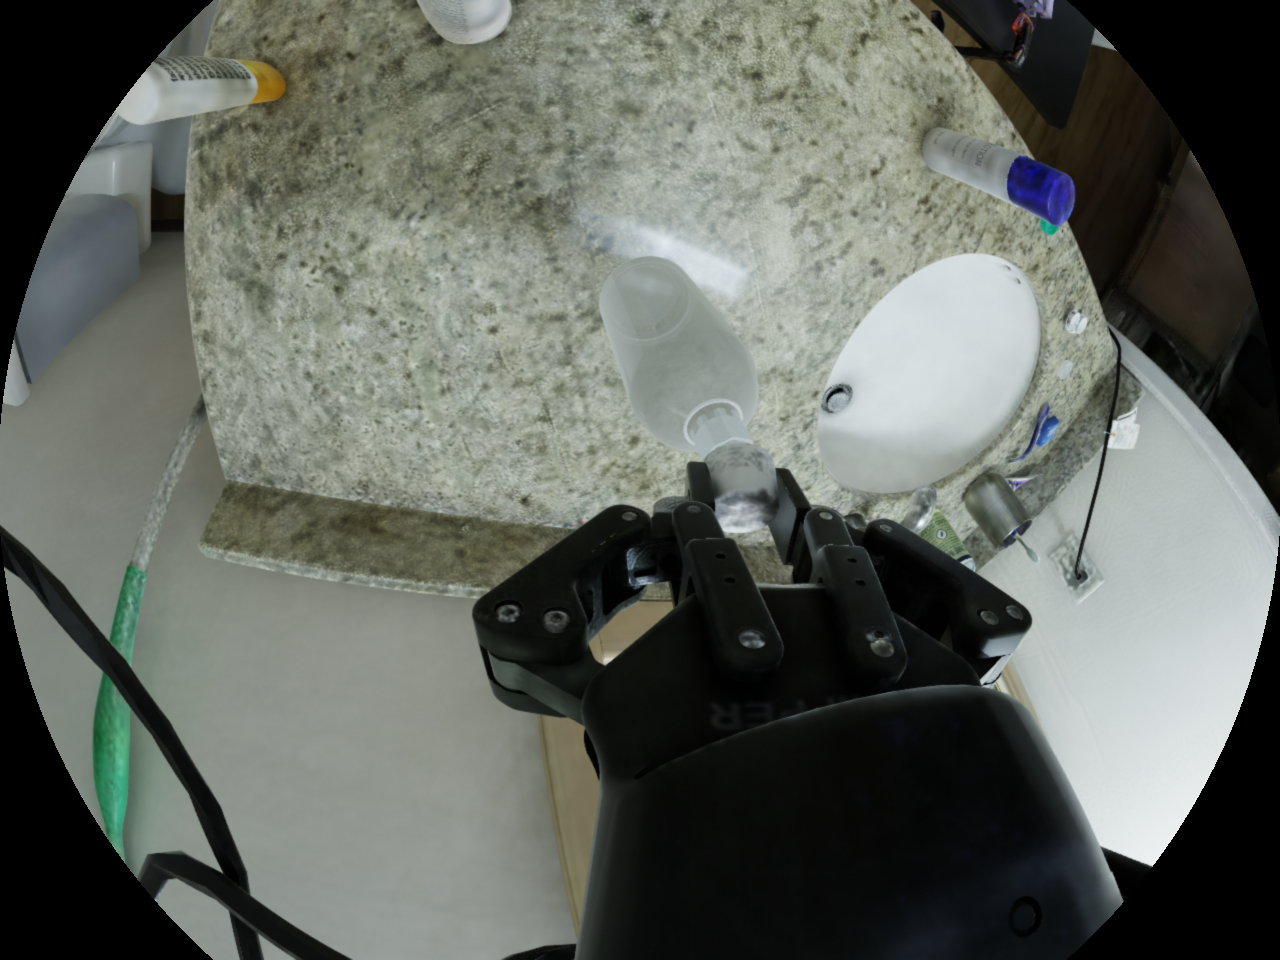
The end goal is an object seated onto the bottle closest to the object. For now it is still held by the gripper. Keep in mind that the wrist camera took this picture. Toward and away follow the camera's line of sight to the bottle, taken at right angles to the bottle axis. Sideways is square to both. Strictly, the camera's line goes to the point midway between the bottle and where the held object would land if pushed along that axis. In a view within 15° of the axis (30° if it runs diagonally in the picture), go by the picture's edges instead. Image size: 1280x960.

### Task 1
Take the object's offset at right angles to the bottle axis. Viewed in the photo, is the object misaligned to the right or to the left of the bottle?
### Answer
Right

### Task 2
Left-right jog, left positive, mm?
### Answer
1 mm

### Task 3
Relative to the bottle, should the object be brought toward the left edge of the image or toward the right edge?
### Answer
It should be brought toward the left edge.

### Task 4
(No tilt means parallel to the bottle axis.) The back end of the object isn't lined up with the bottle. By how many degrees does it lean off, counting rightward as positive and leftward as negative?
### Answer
-16.9°

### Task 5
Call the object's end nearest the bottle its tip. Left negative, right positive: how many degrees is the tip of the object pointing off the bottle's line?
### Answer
16.9°

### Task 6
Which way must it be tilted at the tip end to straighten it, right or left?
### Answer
left

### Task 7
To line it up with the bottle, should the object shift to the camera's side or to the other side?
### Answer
the other side
